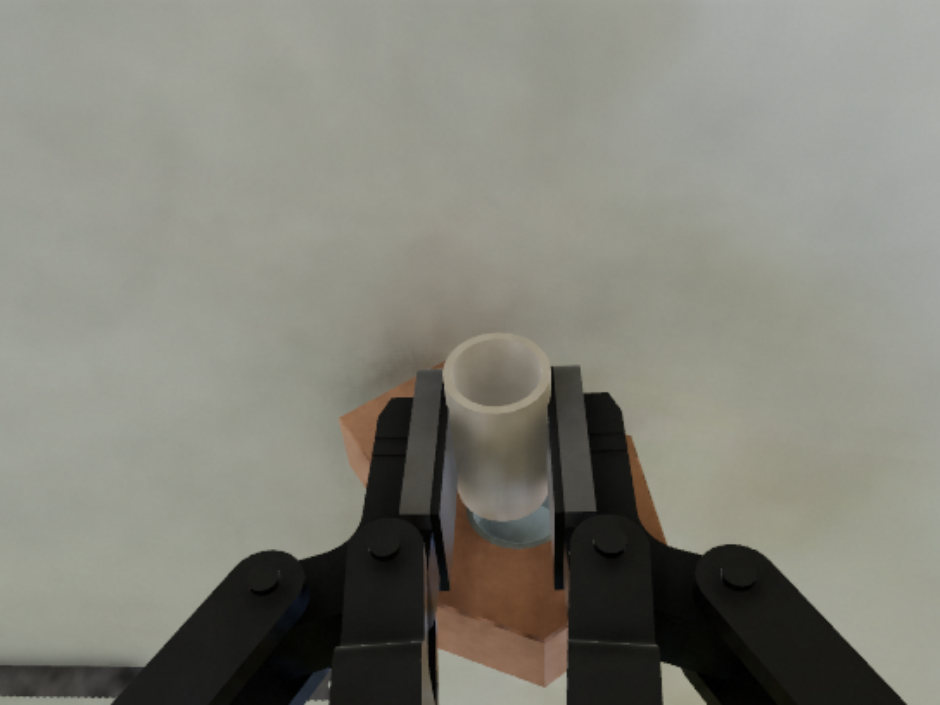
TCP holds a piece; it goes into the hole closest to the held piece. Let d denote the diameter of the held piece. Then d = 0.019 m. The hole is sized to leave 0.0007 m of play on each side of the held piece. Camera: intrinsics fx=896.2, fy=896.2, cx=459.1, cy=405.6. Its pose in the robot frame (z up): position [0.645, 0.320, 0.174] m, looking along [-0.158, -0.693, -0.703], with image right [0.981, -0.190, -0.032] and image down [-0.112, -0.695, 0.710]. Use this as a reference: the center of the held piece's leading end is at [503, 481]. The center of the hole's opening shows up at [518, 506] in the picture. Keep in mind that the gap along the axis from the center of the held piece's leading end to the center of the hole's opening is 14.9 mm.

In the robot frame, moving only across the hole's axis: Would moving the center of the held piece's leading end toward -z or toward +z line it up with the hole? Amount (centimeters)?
-z, 0.54 cm
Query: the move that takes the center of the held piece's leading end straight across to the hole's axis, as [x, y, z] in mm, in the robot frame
[2.8, -0.3, -5.4]
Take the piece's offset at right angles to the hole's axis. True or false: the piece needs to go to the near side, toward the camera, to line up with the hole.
False
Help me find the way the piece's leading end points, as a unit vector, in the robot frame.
[-0.12, -0.99, -0.09]
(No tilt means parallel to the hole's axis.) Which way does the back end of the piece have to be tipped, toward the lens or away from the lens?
Away from the lens
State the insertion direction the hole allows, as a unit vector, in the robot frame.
[-0.12, -0.99, 0.00]
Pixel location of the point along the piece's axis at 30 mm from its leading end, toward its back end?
[497, 386]
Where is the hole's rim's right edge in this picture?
[565, 504]
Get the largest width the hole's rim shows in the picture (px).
93 px
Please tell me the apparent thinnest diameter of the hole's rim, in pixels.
73 px
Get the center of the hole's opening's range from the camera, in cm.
20.0 cm
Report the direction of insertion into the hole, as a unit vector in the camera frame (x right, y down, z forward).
[0.07, 0.70, 0.71]
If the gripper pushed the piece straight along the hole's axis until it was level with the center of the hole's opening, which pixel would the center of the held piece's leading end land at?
[505, 525]
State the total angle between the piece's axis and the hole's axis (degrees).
5°
